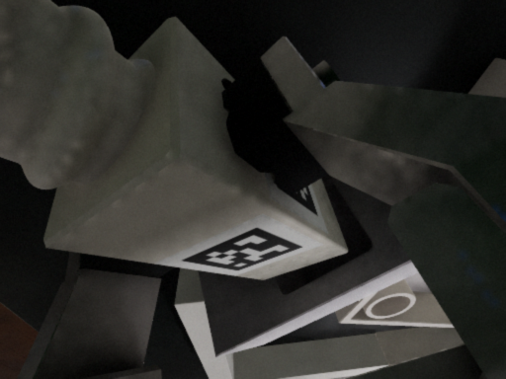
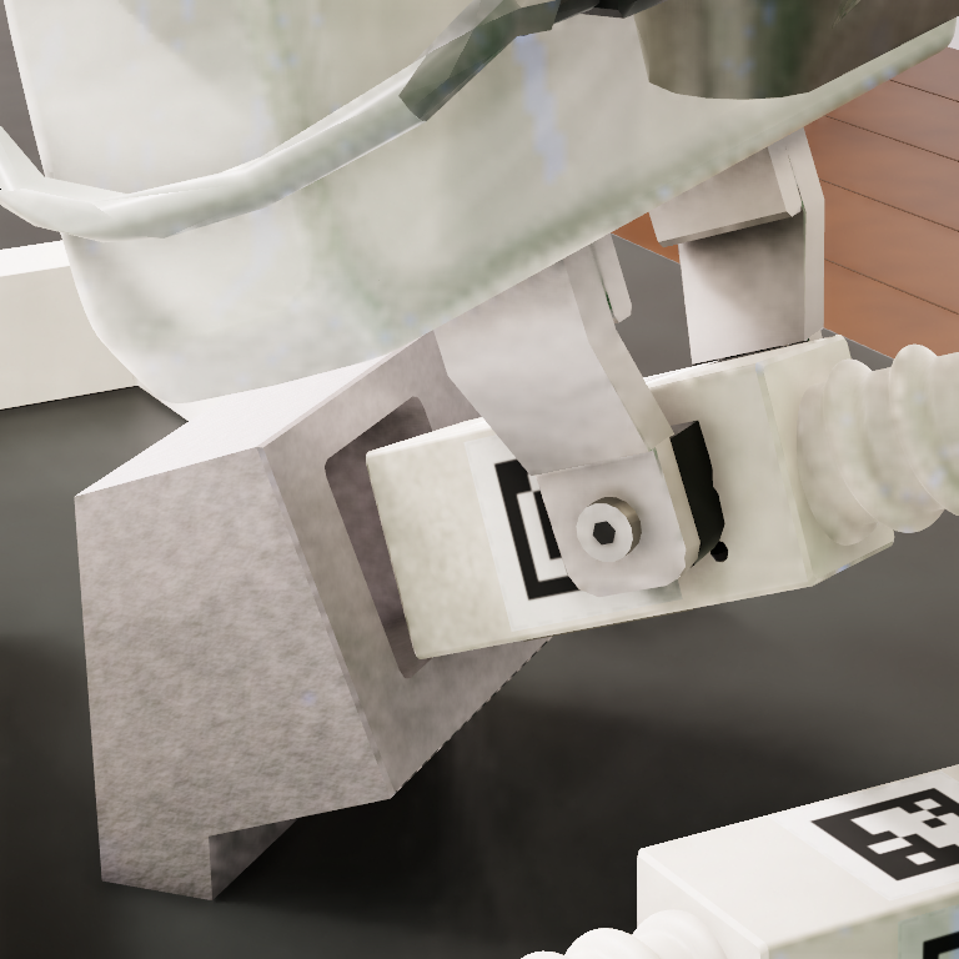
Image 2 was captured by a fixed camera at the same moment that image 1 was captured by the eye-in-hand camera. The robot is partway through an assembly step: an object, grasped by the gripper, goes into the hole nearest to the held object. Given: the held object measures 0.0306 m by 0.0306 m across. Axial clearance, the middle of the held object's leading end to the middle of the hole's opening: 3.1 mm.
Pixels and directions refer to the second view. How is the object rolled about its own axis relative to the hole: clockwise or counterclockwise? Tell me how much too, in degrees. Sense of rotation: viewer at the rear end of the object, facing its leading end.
clockwise, 10°
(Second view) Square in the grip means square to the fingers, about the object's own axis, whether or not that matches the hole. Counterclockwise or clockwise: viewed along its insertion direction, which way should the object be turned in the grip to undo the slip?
It should be turned counterclockwise in the grip.
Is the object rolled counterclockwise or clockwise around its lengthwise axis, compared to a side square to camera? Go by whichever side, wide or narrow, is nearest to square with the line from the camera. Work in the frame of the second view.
counterclockwise
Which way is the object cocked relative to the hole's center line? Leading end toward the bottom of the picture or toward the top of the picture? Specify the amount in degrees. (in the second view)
up, 2°
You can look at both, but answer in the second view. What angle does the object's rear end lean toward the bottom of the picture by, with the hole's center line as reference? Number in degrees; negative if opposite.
2
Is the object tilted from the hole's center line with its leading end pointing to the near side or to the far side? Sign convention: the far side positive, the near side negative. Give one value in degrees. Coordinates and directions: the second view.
3
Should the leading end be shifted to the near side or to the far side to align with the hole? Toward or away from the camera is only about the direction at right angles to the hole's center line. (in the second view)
near side
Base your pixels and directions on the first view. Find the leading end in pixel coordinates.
(291, 223)
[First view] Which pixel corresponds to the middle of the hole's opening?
(302, 227)
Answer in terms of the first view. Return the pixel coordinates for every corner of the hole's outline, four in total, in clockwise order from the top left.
(251, 213), (320, 162), (375, 247), (282, 297)
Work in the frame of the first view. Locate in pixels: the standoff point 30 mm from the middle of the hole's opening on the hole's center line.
(247, 205)
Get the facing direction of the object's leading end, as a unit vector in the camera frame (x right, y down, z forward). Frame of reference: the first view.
[0.57, 0.34, 0.75]
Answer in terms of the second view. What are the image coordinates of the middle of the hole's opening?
(411, 534)
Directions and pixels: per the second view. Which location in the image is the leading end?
(439, 538)
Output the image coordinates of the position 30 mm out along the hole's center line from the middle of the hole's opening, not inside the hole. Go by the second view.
(594, 488)
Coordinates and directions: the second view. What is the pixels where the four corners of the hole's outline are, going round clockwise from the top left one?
(321, 463), (418, 392), (495, 599), (404, 683)
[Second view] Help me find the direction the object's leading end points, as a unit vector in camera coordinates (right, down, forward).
[-0.84, 0.19, 0.51]
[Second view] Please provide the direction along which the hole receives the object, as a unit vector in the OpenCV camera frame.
[-0.86, 0.22, 0.46]
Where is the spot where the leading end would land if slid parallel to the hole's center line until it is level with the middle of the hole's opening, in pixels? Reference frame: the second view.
(421, 542)
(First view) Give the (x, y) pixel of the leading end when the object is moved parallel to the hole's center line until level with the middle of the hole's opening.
(295, 225)
